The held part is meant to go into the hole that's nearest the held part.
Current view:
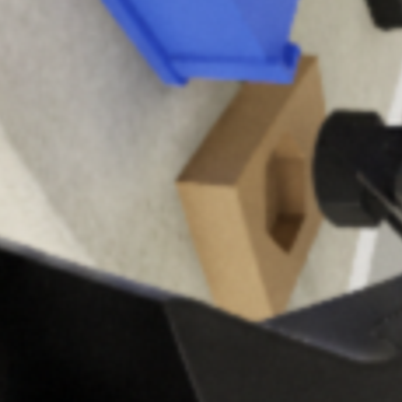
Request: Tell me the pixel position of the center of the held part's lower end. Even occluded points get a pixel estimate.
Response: x=329, y=168
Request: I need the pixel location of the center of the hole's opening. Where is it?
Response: x=286, y=192
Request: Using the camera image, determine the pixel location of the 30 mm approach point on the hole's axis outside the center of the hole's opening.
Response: x=337, y=196
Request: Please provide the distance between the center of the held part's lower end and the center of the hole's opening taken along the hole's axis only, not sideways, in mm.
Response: 22.4
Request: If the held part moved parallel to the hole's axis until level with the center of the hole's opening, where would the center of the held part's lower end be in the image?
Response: x=292, y=165
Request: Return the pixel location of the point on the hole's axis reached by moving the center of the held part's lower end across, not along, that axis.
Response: x=324, y=195
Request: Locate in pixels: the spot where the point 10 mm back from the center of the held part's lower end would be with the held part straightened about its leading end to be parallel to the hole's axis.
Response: x=346, y=169
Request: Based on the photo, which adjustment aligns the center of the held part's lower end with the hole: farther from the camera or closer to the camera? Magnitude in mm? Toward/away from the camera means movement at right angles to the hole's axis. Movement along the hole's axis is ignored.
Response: Unclear from this view: probably between 15.0 mm closer and 6.0 mm farther. I'd look again from closer, or from another side.
